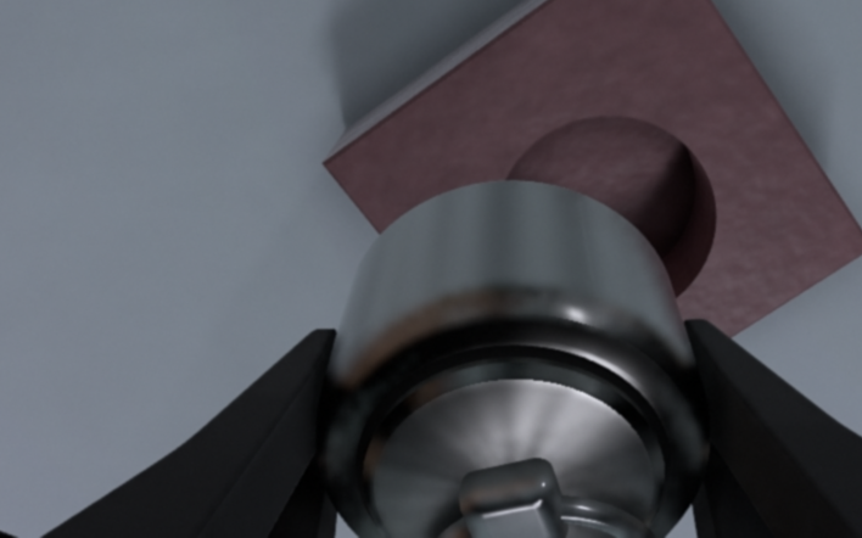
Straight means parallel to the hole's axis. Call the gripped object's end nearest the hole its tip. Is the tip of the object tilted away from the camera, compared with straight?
No
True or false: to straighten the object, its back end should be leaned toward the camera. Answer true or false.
true
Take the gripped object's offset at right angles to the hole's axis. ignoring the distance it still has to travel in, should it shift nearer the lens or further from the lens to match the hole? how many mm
further from the lens, 11 mm
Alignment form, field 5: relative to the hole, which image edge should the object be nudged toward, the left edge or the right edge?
Right edge
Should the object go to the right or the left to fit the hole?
It should go to the right.
